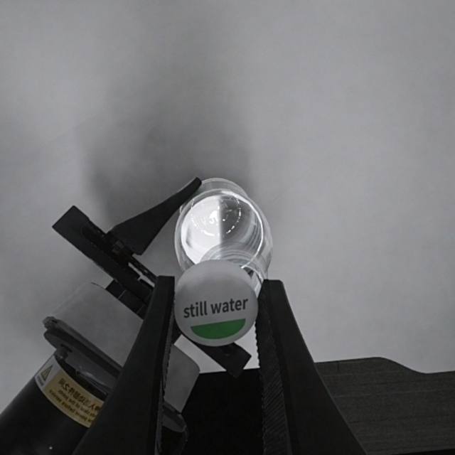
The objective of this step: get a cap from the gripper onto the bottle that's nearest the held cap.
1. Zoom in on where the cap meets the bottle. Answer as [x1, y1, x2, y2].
[150, 200, 310, 360]
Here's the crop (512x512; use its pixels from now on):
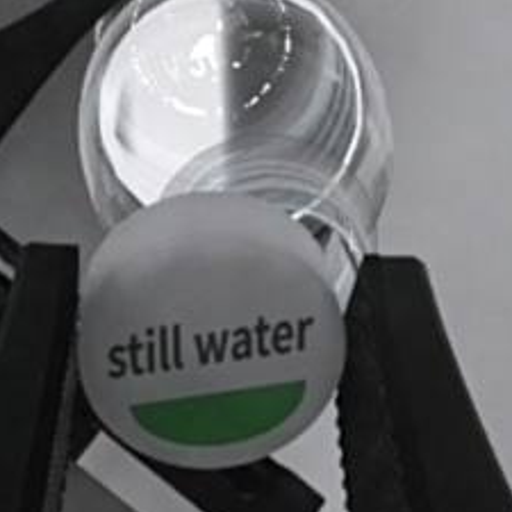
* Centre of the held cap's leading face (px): (208, 306)
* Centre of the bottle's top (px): (276, 295)
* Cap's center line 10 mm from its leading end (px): (212, 349)
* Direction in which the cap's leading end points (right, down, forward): [-0.08, -0.32, 0.94]
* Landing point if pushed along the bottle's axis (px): (207, 299)
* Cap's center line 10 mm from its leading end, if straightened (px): (212, 341)
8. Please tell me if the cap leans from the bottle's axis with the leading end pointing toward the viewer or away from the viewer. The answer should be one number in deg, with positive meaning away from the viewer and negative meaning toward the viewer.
-5.9
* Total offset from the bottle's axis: 8.6 mm
